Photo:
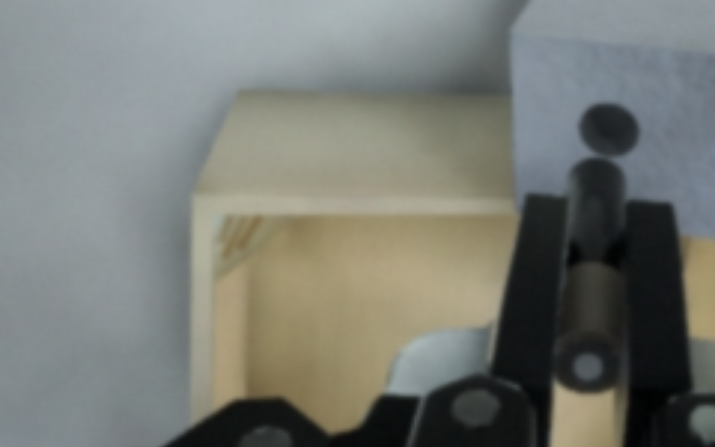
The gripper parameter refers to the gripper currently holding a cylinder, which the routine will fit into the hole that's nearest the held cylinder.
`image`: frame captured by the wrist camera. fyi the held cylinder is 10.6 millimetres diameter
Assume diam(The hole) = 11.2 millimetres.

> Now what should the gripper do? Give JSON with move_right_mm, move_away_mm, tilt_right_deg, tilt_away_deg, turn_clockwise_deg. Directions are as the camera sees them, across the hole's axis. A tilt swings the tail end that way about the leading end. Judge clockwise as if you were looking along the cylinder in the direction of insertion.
{"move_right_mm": -1.2, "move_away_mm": -3.0, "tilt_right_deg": -9, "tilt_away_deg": 5, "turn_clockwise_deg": 0}
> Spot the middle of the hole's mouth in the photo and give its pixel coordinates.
[608, 130]
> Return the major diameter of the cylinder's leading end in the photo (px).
62 px
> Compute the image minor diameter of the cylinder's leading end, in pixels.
53 px
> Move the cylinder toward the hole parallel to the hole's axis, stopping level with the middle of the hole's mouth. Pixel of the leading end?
[610, 145]
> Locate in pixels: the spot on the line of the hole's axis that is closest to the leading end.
[594, 167]
